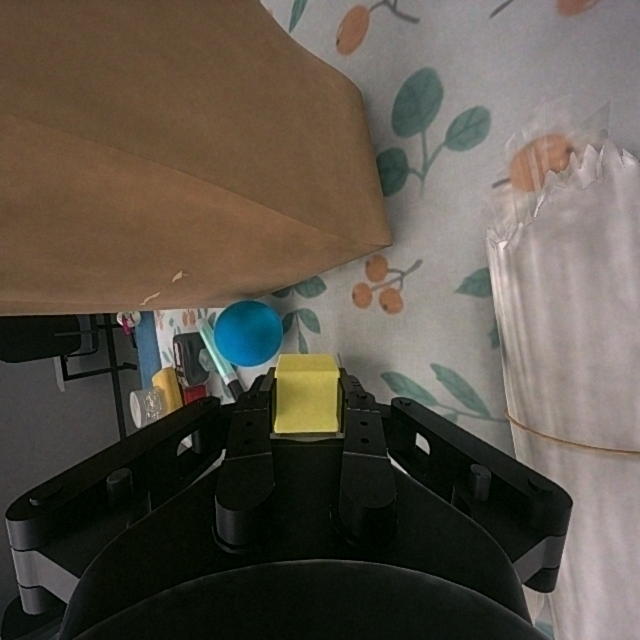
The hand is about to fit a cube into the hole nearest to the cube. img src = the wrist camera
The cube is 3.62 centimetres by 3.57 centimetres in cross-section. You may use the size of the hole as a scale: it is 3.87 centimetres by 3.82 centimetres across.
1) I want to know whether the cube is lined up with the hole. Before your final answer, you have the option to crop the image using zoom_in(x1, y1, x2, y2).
zoom_in(200, 340, 390, 530)
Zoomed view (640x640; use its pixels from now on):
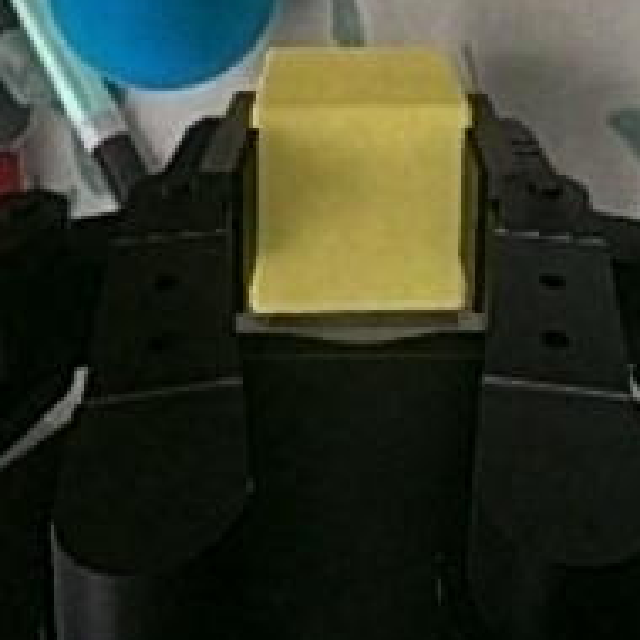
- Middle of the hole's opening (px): [359, 271]
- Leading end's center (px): [357, 257]
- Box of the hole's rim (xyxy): [254, 226, 460, 328]
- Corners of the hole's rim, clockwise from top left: [277, 226], [442, 226], [460, 328], [254, 328]
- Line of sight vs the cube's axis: 60°
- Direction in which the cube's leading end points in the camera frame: [-0.02, 0.99, 0.14]
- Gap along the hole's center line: 13.0 mm
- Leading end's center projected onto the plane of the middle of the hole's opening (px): [355, 321]
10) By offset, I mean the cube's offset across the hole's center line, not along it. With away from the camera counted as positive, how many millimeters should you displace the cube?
17.0 mm
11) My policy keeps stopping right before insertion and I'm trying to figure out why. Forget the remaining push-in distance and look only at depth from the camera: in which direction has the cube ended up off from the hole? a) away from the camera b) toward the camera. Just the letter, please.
b
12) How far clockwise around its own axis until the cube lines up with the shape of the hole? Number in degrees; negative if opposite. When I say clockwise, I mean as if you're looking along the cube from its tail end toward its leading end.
2
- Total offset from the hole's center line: 17.0 mm
